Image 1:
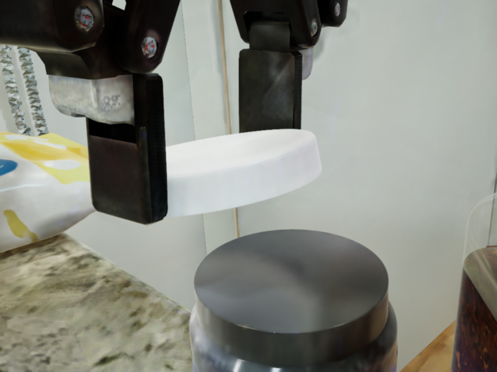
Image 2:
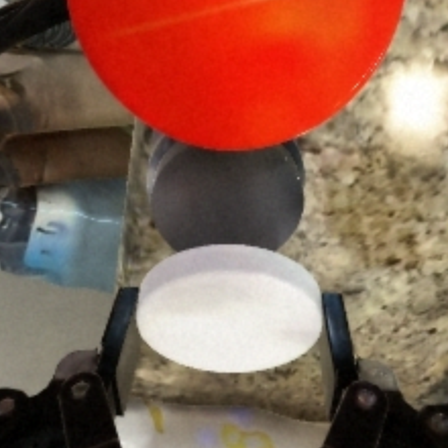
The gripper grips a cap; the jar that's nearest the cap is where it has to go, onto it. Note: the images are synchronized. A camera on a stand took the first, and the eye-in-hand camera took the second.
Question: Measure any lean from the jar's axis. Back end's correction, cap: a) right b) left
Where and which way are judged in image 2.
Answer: a
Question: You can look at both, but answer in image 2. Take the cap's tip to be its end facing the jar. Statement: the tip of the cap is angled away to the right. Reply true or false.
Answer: true
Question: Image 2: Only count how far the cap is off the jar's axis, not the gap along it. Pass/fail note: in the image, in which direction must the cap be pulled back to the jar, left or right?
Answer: Right
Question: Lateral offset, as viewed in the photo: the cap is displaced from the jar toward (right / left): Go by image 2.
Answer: Left
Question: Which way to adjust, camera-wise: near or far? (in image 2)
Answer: Near.
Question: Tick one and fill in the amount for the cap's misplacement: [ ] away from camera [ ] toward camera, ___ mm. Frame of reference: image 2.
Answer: Away from camera, 26 mm
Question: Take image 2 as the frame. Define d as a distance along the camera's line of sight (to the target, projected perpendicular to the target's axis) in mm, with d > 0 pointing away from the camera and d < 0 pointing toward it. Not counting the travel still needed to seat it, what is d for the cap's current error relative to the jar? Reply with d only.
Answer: 26
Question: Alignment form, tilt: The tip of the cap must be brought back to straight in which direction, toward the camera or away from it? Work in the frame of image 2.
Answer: The tip must be brought back 11° away from the camera.
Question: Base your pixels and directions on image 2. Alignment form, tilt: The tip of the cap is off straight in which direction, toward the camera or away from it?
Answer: The tip is off straight by 11° toward the camera.
